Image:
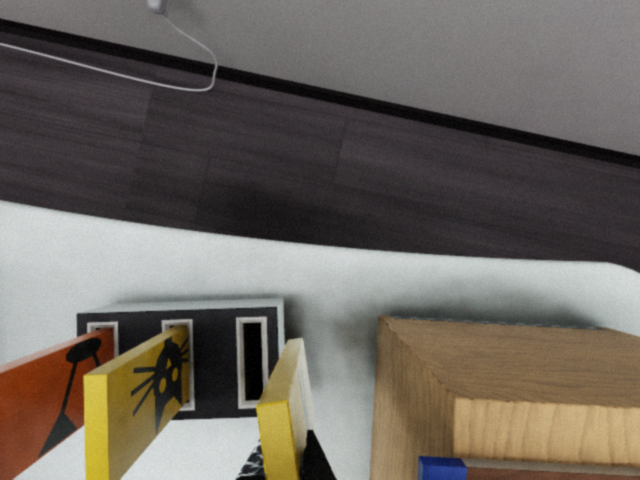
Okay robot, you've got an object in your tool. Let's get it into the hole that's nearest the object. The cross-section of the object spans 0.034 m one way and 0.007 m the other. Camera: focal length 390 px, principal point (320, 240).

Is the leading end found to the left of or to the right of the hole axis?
Right
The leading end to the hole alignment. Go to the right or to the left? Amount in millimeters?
Left, 23 mm
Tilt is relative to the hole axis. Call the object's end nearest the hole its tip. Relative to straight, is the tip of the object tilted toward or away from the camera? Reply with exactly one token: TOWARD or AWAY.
AWAY
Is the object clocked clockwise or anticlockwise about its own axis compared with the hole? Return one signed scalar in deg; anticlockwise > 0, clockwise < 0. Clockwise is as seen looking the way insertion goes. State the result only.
7
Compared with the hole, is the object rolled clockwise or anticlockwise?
Anticlockwise
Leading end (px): (300, 377)
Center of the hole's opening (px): (252, 362)
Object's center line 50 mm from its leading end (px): (294, 416)
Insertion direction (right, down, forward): [-0.01, 0.02, 1.00]
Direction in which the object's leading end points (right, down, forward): [-0.01, 0.10, 0.99]
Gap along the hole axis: 6 mm
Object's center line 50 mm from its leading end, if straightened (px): (293, 430)
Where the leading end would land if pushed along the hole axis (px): (301, 373)
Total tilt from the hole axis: 5°
